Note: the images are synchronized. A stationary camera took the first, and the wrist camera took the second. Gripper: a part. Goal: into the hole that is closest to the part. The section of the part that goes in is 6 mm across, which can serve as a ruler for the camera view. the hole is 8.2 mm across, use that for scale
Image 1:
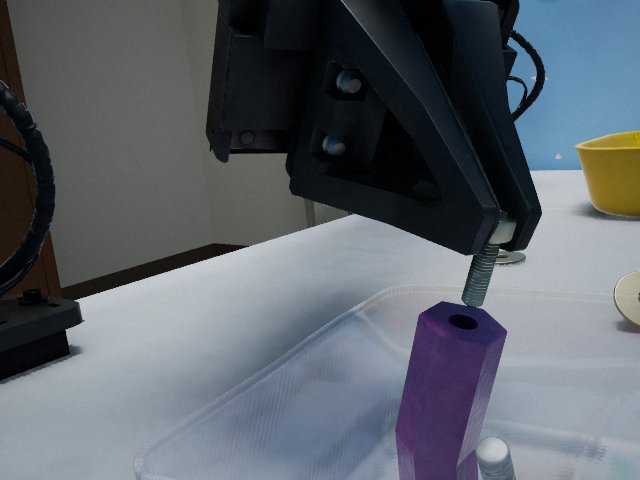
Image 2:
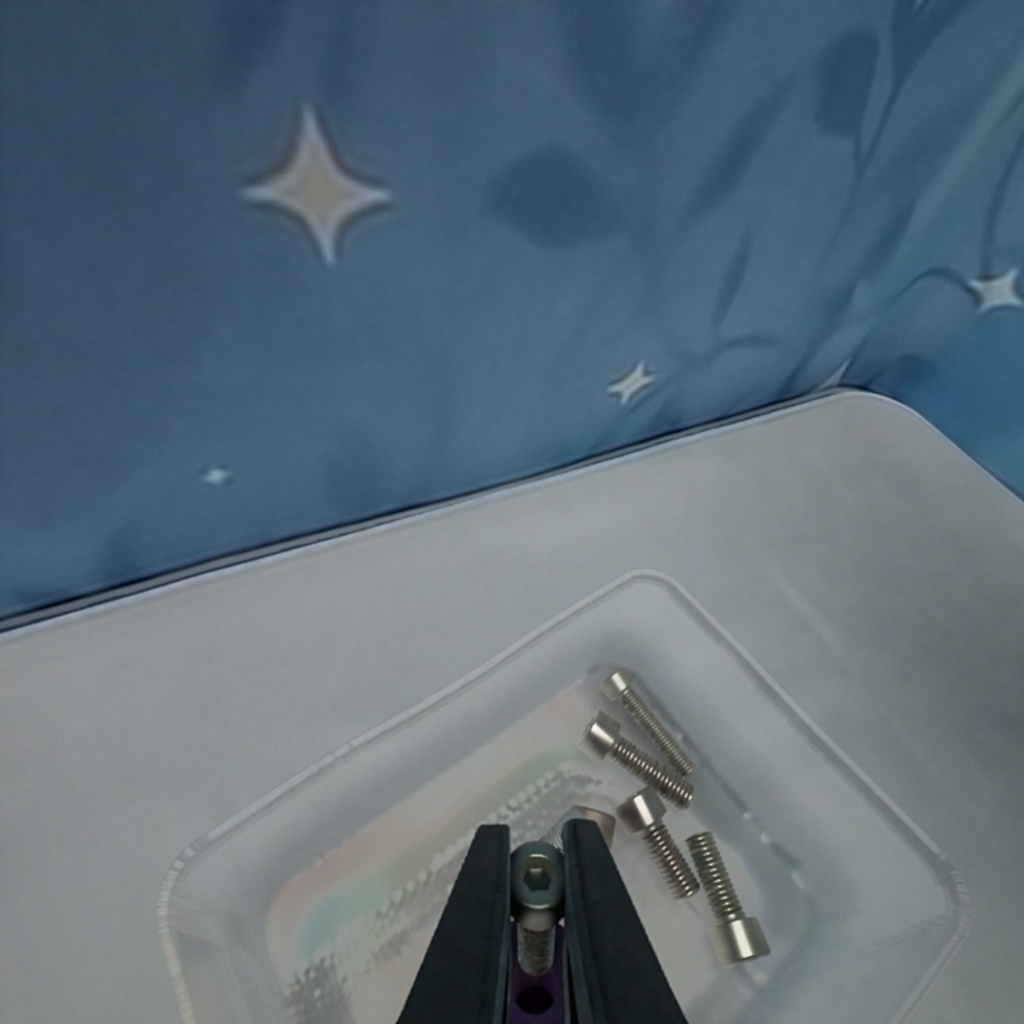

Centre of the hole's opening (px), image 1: [463, 321]
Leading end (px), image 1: [471, 302]
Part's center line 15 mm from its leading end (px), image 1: [485, 254]
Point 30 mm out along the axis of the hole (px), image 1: [486, 221]
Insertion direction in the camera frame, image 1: [-0.12, 0.91, 0.39]
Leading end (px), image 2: [535, 956]
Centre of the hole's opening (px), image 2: [534, 984]
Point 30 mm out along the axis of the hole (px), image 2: [532, 917]
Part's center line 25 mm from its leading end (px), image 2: [537, 880]
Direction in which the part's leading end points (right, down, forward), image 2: [0.01, 0.85, 0.52]
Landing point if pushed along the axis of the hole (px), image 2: [535, 971]
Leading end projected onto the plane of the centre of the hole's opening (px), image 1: [466, 325]

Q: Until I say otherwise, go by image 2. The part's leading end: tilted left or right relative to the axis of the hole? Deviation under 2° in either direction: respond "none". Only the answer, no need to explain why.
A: none

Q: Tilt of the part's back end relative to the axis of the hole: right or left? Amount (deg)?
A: Right, 1°

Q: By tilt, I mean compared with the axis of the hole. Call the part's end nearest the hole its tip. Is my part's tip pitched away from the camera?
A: No.

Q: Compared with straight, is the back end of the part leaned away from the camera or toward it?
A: Away from the camera

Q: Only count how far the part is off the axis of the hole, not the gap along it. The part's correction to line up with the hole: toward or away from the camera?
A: Toward

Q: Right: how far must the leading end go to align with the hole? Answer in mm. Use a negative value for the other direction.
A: -0.3

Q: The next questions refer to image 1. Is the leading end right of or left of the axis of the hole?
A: Right
